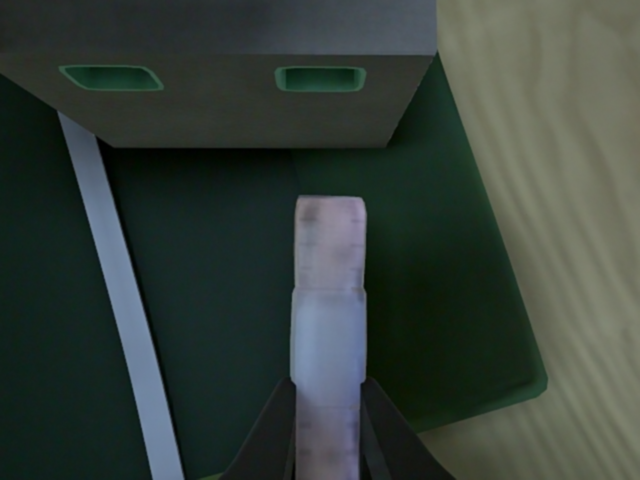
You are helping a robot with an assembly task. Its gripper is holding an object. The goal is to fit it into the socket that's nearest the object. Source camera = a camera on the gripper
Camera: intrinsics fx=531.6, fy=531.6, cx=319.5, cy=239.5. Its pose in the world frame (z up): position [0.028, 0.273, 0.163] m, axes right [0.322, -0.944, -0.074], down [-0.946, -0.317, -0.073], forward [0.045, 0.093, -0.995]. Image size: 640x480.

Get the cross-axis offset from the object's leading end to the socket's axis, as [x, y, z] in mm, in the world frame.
[-0.4, 1.3, 9.6]
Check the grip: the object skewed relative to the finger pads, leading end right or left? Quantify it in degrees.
1 degree right
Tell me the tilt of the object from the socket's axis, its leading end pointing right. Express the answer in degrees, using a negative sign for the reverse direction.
1
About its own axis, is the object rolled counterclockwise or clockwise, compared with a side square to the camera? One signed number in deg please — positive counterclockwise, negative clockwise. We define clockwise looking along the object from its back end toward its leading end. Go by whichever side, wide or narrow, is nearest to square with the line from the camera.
-6
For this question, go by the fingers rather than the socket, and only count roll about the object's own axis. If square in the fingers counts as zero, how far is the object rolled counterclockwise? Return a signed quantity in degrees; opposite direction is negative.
-4
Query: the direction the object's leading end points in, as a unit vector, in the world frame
[0.95, 0.31, -0.07]
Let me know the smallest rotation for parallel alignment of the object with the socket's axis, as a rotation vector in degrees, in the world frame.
[1, -4, 1]
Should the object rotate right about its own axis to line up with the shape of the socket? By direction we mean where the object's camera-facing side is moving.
No
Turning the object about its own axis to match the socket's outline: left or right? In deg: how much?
4 degrees left
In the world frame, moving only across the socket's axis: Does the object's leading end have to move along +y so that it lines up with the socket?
Yes
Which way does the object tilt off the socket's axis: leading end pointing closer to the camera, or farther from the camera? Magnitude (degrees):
4 degrees farther
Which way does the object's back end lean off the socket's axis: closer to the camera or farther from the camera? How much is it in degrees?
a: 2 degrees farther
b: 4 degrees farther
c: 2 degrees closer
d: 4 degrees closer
d
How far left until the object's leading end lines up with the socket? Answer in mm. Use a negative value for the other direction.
2.0
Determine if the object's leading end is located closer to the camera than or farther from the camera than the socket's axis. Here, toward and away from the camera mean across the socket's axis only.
Farther
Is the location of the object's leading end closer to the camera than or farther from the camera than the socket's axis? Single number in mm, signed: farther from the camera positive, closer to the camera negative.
9.5
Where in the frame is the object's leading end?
(329, 197)
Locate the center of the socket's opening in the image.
(320, 79)
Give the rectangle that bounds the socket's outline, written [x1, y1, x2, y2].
[278, 67, 362, 90]
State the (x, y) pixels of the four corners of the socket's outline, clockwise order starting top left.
(278, 67), (362, 68), (357, 90), (282, 90)
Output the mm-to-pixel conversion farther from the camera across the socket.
1.9
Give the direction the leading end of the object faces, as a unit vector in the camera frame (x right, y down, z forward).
[0.02, -0.99, 0.14]
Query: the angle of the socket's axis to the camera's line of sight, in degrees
69
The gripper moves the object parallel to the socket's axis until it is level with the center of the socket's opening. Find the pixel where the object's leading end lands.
(329, 96)
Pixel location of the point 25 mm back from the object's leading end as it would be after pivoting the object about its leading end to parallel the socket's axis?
(329, 315)
